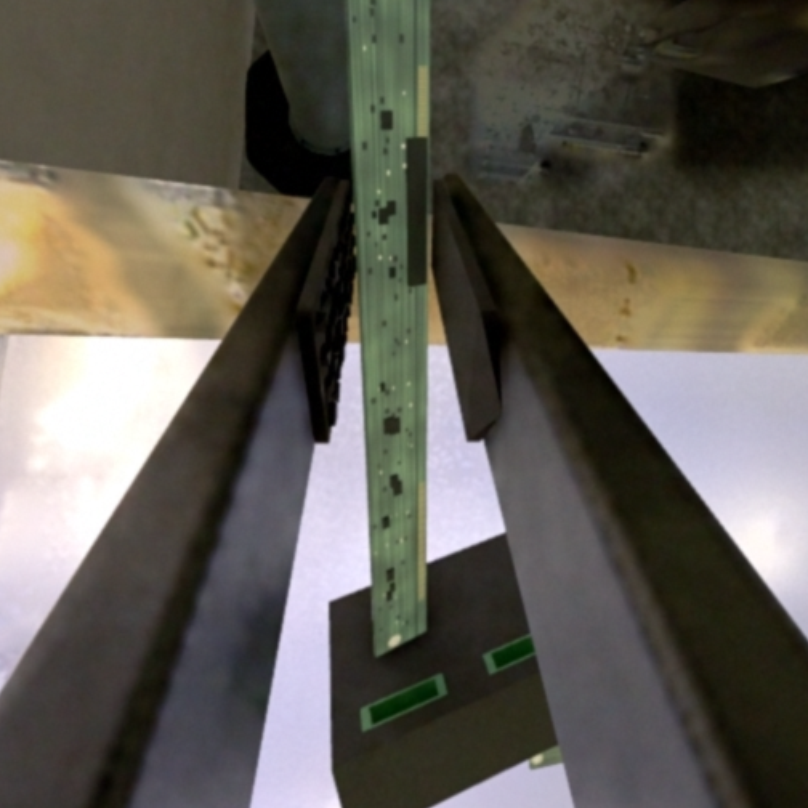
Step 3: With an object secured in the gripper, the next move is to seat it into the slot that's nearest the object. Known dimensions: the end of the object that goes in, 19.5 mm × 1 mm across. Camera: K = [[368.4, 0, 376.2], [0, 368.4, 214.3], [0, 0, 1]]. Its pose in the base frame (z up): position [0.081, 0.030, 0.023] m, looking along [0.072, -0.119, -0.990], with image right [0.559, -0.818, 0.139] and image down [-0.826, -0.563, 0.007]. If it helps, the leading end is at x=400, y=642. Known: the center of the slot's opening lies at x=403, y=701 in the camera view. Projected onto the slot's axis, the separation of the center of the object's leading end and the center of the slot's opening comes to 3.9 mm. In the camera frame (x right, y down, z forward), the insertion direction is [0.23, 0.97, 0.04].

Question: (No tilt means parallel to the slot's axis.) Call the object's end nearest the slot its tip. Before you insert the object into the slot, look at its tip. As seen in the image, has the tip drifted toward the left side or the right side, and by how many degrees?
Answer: The left side, 8 degrees
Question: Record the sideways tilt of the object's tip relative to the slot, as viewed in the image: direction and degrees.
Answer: Left, 8°
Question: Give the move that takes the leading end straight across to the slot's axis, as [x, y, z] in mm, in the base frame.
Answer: [-1.9, 1.7, 12.5]
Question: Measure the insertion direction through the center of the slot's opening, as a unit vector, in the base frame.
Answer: [-0.67, -0.74, 0.00]
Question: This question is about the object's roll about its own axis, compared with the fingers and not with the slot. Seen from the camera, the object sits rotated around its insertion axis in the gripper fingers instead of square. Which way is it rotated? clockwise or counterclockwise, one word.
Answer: counterclockwise
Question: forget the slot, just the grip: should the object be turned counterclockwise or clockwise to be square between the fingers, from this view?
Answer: clockwise
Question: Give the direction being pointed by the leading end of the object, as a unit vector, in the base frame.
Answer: [-0.76, -0.60, -0.24]
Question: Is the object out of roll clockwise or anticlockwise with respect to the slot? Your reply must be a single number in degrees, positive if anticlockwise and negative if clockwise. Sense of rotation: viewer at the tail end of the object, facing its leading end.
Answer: 9
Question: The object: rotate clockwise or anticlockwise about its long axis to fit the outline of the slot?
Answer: clockwise
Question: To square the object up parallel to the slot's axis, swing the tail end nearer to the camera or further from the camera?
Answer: further
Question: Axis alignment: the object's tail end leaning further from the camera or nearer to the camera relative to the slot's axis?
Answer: nearer
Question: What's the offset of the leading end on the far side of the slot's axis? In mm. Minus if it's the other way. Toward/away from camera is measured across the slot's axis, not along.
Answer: 12.2
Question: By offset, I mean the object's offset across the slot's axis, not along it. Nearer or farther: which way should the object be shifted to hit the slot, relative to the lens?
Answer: Nearer
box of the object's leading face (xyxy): [374, 627, 425, 657]
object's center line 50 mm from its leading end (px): x=398, y=537
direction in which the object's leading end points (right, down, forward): [0.03, 0.97, 0.25]
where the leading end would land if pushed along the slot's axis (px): x=403, y=652
